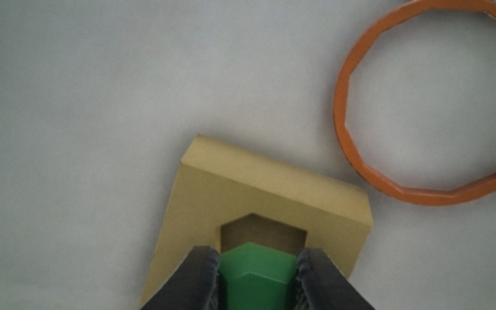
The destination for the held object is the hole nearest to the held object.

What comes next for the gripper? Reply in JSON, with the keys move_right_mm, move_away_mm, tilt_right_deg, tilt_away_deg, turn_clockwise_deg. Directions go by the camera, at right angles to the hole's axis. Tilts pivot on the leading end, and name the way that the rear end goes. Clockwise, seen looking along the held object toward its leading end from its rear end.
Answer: {"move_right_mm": 0.0, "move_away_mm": -0.3, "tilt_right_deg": -4, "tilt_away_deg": 10, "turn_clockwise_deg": 0}
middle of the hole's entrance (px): (258, 253)
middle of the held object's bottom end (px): (255, 272)
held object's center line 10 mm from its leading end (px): (255, 290)
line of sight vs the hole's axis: 30°
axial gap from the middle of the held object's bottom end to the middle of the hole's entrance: 8 mm
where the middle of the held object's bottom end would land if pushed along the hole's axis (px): (258, 254)
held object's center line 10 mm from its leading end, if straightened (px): (250, 297)
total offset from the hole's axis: 0 mm
